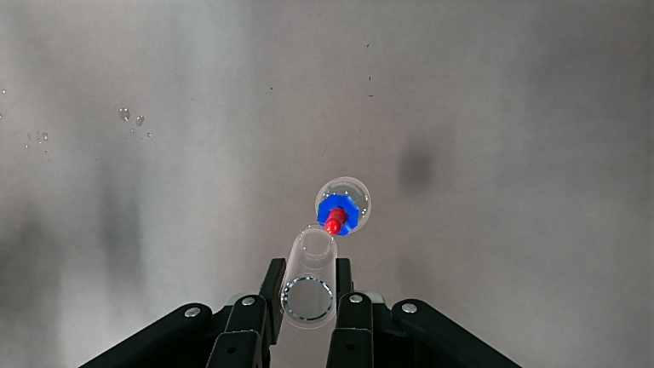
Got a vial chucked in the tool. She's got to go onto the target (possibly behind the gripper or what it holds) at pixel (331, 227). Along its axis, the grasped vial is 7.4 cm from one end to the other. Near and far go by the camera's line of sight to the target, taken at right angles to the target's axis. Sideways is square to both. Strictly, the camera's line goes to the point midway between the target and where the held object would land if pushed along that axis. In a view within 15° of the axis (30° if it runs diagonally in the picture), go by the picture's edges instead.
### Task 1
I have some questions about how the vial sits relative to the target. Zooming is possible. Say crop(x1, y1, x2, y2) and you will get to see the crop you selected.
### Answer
crop(270, 200, 370, 300)
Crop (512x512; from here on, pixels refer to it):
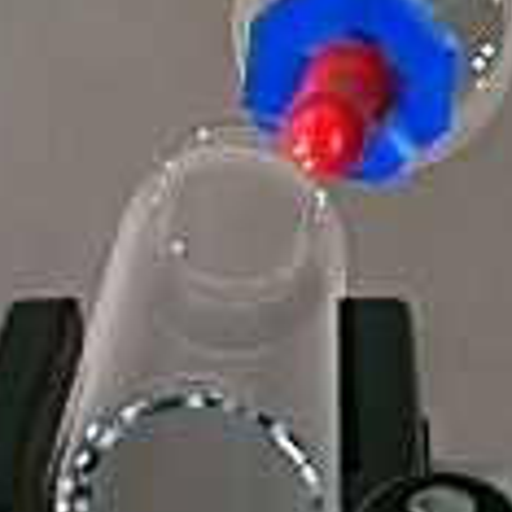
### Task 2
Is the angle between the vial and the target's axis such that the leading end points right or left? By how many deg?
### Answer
left, 10 degrees
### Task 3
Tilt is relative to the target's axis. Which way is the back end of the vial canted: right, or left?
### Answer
It's canted right.
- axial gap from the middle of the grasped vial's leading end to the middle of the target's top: 24.6 mm
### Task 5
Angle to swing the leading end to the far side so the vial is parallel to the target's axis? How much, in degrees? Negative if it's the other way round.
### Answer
3
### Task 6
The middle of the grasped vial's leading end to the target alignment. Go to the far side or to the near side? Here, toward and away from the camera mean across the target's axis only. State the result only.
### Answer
near side
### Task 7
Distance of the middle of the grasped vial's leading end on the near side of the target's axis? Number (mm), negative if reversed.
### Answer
-4.8
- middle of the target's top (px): [318, 142]
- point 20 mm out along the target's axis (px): [299, 177]
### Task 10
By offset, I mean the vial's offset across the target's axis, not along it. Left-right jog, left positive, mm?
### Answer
-5.7 mm
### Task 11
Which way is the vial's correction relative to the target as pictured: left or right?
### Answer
Right
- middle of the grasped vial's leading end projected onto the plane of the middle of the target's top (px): [267, 149]
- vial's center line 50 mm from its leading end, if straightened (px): [148, 326]
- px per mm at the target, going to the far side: 6.8
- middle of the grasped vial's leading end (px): [237, 193]
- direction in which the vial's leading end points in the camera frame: [0.01, -0.22, 0.98]
